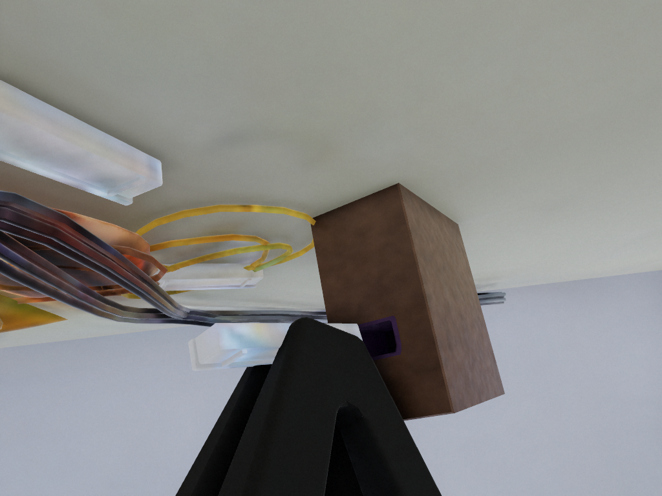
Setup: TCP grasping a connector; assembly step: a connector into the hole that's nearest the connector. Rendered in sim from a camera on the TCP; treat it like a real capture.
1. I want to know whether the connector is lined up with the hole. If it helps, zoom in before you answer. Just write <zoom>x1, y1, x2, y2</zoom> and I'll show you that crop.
<zoom>170, 240, 400, 470</zoom>
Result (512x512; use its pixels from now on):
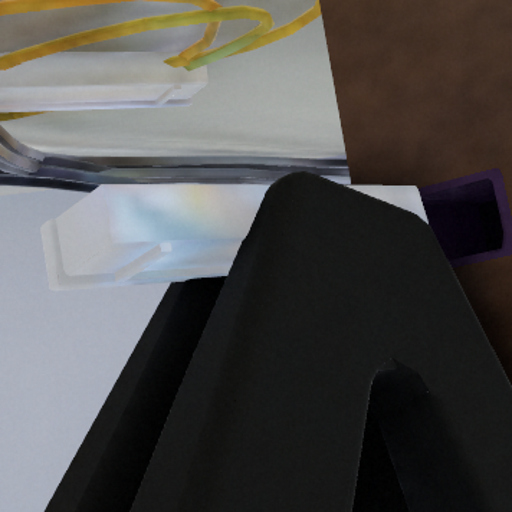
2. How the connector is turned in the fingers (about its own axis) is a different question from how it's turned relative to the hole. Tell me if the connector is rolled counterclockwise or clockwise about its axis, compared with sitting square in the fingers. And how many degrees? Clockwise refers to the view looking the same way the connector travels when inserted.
clockwise, 1°
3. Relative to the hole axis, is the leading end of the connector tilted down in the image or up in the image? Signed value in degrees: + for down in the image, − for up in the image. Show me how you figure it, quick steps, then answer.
Leading end at (400,226)
30 mm back along its center line: (95,237)
If it were straight, that would be at (166,223)
The difference has a component of 15.7 px down in the image
At about 15.75 px/mm, that's 15.7 / 15.75 = 1.0 mm
Its tail end leans asin(1.0 / 30) = 2° that way, so its leading end points up in the image
So: -2
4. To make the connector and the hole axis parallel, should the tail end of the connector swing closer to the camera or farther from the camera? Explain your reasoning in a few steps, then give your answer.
Leading end at (400,226)
30 mm back along its center line: (95,237)
If it were straight, that would be at (166,223)
The difference has a component of 78.7 px farther from the camera
At about 11.41 px/mm, that's 78.7 / 11.41 = 6.9 mm
Its tail end leans asin(6.9 / 30) = 13° that way, so its leading end points closer to the camera
So: closer
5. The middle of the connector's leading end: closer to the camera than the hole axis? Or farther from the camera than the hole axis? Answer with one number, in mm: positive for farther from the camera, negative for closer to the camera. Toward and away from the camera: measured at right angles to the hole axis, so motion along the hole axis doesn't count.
4.5
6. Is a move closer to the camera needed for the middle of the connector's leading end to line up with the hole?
yes
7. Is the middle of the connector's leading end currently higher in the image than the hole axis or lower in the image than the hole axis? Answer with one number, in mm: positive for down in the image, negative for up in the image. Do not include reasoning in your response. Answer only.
0.4
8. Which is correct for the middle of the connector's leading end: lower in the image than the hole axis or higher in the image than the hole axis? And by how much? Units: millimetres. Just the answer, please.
lower, 0.4 mm
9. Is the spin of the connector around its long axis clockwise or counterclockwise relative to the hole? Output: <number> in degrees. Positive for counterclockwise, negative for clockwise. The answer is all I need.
9
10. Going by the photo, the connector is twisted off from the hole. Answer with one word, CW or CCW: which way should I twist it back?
CW
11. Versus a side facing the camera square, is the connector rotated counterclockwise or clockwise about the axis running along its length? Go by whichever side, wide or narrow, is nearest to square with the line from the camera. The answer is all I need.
counterclockwise
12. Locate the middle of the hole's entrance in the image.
(454,222)
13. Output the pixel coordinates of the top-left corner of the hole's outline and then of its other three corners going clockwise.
(404,200), (491,177), (506,247), (417,267)
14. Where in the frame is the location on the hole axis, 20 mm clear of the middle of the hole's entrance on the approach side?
(325,220)
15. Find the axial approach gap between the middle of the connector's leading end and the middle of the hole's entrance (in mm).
1.3 mm
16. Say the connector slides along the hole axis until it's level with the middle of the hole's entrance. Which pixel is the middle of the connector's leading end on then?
(407,226)
